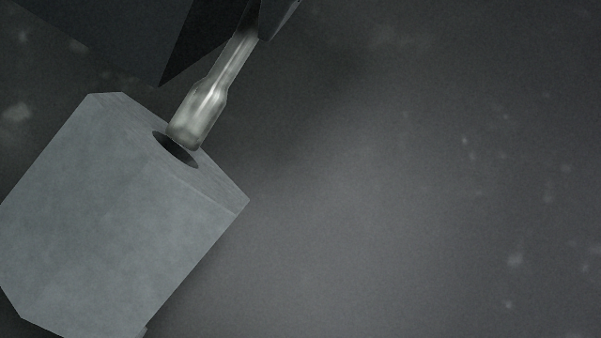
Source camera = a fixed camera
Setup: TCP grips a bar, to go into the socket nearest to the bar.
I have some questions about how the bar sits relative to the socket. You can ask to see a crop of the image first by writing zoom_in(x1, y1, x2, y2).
zoom_in(110, 0, 310, 200)
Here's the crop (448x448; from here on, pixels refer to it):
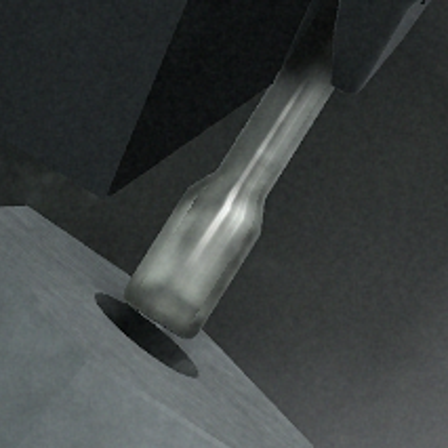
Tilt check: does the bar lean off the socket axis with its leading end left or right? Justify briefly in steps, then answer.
Leading end at [154, 321]
30 mm back along its center line: [276, 127]
If it were straight, that would be at [300, 143]
The difference has a component of 28.8 px left
At about 7.79 px/mm, that's 28.8 / 7.79 = 3.7 mm
Its rear end leans asin(3.7 / 30) = 7° that way, so its leading end points right
Final answer: right
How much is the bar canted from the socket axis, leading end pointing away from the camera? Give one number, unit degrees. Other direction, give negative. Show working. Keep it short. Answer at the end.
If it were straight, the bar would be seen about 79° from end-on
It's seen about 91° from end-on
Its rear end leans 91 - 79 = 12° farther from the camera, so its leading end points closer to the camera
Final answer: -12
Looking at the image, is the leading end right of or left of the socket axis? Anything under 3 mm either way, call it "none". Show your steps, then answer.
Leading end at [154, 321], socket at [147, 335]
Gap along the axis ≈ 2.1 mm
Pushed straight in, it lands at [144, 333]
Its miss has a component of 2.6 px left
Scale that way ≈ 7.74 px/mm
Offset = 2.6 / 7.74 = 0.3 mm
Final answer: none
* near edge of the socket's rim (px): [138, 345]
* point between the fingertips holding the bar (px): [329, 48]
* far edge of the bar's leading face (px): [155, 322]
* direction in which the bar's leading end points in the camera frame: [-0.52, 0.85, -0.06]
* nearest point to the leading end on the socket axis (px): [157, 322]
